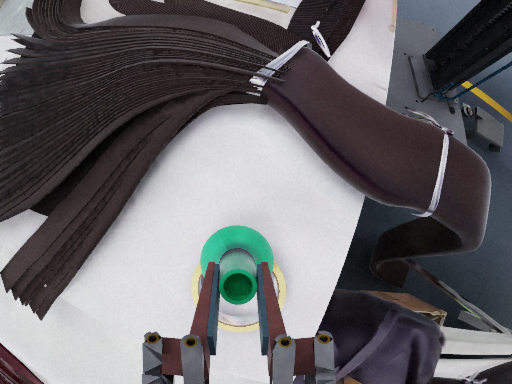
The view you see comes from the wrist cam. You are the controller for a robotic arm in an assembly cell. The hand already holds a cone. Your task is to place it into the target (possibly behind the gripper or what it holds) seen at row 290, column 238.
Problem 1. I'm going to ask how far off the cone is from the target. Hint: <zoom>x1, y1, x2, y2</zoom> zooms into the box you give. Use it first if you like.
<zoom>110, 120, 370, 380</zoom>
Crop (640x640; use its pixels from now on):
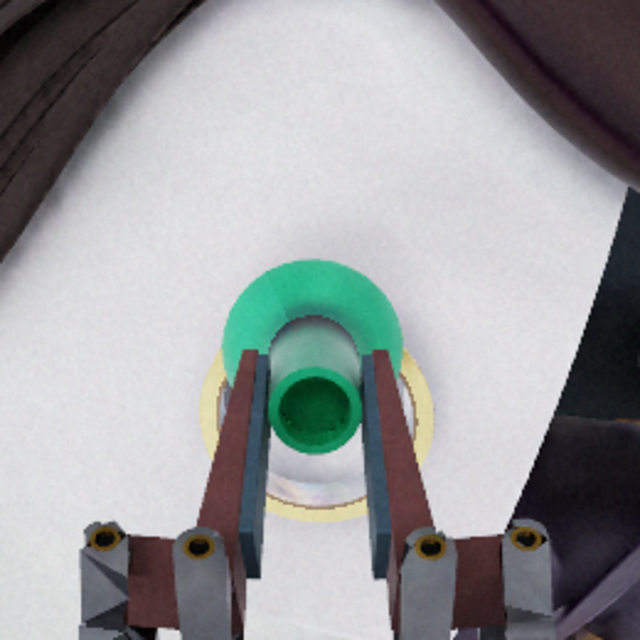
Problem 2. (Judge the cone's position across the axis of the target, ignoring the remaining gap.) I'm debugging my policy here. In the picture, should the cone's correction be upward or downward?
Downward
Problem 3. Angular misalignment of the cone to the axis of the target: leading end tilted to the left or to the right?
left
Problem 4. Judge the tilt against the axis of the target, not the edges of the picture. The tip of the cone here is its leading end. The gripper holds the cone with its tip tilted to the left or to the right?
The tip is tilted to the left.
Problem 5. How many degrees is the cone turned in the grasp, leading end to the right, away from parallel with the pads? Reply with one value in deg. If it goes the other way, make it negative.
-1.5
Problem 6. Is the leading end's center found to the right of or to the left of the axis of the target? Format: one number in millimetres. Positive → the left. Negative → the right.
0.5
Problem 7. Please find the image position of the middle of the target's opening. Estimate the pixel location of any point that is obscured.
[315, 420]
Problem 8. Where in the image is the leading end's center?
[312, 348]
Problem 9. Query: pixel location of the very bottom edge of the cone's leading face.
[313, 434]
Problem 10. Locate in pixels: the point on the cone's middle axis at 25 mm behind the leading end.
[313, 361]
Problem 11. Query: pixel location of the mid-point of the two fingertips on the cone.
[315, 384]
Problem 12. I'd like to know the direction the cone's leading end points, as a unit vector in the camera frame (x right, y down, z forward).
[-0.08, 0.07, 0.99]
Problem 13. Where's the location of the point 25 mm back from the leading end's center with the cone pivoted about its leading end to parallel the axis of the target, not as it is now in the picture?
[308, 361]
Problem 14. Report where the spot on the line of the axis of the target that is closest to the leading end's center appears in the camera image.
[314, 428]
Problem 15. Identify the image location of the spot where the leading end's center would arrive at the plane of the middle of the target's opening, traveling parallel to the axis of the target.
[314, 344]
